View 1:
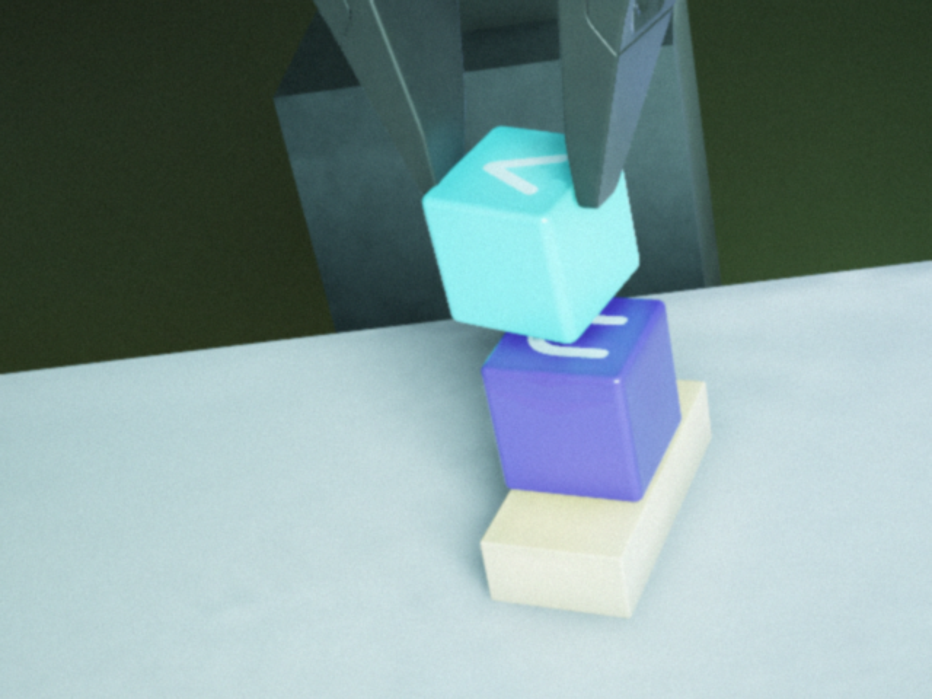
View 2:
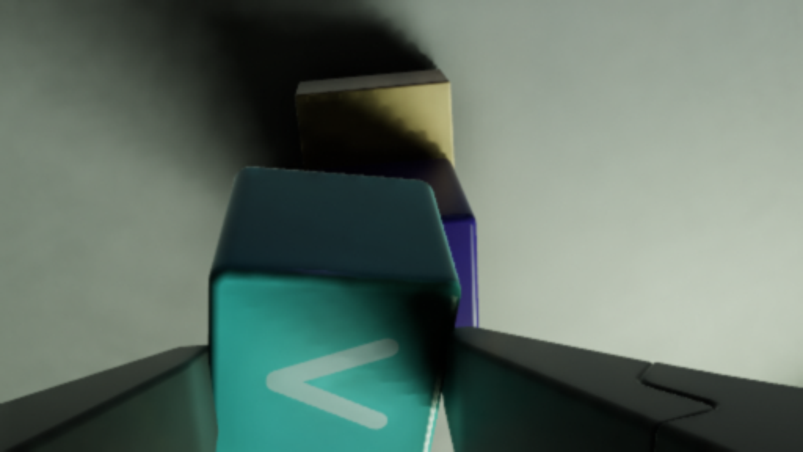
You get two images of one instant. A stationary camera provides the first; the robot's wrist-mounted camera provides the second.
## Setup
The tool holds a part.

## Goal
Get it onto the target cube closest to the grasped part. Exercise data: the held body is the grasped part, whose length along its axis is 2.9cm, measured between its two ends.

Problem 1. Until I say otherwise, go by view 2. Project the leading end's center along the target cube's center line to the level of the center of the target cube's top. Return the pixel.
(328, 250)
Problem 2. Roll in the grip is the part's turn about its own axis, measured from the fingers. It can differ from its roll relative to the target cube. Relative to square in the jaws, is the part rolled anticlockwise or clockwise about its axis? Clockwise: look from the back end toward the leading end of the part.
clockwise
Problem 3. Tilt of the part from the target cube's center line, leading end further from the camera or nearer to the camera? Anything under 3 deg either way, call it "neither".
nearer
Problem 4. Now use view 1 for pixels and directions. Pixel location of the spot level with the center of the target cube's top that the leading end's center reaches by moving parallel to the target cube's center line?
(548, 301)
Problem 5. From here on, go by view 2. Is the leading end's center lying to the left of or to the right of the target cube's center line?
left
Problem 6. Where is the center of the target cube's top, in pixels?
(391, 303)
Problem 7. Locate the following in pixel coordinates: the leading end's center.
(328, 255)
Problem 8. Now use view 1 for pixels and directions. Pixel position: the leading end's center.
(546, 293)
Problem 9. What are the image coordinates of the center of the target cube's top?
(573, 332)
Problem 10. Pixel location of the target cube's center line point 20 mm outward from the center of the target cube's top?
(557, 243)
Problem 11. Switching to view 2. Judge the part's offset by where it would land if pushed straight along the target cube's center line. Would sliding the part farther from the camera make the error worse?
No
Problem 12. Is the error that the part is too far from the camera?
No
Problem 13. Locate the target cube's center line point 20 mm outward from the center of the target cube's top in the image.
(400, 375)
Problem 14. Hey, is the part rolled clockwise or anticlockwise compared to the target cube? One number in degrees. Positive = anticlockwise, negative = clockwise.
-11
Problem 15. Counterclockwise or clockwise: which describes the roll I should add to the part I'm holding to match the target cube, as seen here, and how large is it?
Counterclockwise, 11°.
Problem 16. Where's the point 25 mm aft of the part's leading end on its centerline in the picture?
(329, 355)
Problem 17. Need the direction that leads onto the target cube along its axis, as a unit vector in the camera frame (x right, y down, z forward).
[-0.08, -0.41, 0.91]
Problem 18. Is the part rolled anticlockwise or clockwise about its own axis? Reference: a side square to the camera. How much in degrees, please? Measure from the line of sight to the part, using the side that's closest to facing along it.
clockwise, 5 deg
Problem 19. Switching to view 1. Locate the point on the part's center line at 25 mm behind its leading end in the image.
(523, 188)
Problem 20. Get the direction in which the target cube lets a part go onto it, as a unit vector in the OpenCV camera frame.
[0.19, 0.84, 0.52]
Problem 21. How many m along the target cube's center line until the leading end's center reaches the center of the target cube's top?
0.0019 m
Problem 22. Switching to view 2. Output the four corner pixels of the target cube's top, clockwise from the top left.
(291, 231), (477, 214), (481, 368), (312, 385)
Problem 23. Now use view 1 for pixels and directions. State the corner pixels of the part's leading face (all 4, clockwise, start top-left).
(522, 243), (644, 264), (573, 348), (448, 323)
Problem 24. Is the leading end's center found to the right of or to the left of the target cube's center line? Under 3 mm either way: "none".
left
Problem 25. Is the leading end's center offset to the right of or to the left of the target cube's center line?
left
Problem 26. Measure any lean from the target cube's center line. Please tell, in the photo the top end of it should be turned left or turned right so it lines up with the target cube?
right
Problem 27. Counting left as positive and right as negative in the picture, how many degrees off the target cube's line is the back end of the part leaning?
2°
